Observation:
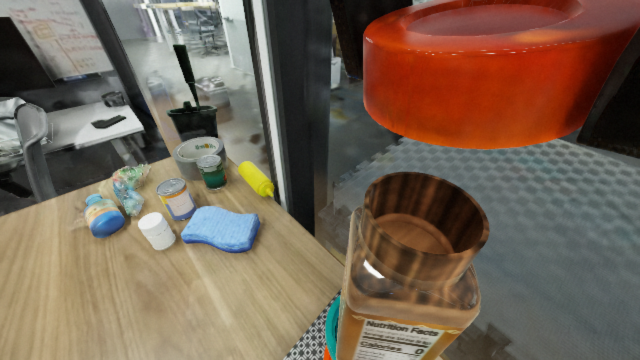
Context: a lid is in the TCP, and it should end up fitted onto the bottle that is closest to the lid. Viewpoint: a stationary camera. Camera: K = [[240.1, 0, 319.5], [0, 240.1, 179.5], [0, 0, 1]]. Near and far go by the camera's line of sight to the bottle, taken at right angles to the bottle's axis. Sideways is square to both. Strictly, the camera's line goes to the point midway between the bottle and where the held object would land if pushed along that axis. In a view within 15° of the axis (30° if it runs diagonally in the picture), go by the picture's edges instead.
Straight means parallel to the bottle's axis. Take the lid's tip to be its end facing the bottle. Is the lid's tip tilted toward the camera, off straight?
No.
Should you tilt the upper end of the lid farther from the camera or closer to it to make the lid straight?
farther
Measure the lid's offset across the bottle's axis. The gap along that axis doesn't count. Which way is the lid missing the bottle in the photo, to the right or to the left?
It's missing it to the left.
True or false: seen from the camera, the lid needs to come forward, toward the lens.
True
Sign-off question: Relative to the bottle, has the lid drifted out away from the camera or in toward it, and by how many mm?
Out away from the camera, 1.6 mm
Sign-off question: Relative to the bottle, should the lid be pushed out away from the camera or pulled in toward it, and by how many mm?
In toward the camera, 1.6 mm
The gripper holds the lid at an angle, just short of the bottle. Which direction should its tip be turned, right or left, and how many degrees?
Left, 6 degrees
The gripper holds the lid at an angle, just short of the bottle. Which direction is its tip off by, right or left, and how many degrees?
Right, 6 degrees
